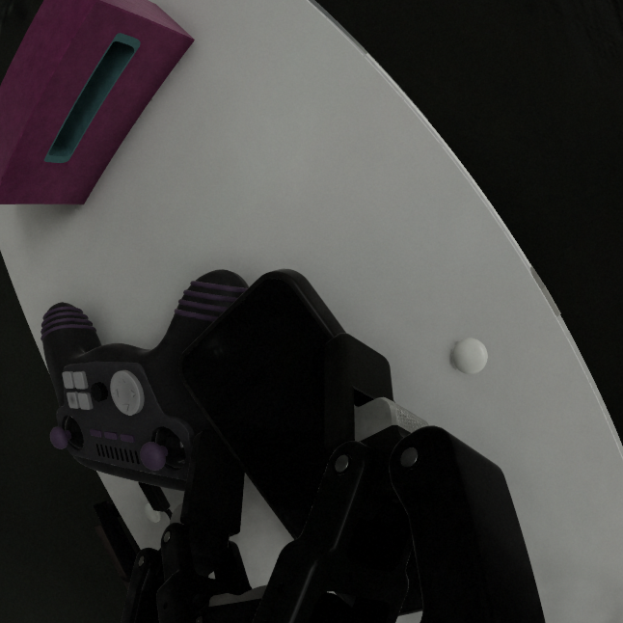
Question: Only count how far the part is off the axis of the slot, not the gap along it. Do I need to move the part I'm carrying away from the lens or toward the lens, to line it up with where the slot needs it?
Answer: I need to move it away from the lens.
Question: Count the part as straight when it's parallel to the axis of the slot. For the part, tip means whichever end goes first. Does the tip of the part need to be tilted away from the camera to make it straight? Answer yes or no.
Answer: yes
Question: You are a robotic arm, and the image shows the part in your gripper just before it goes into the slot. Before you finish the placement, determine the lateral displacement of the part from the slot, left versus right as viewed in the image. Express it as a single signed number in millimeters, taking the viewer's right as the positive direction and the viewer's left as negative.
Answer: -2.7 mm
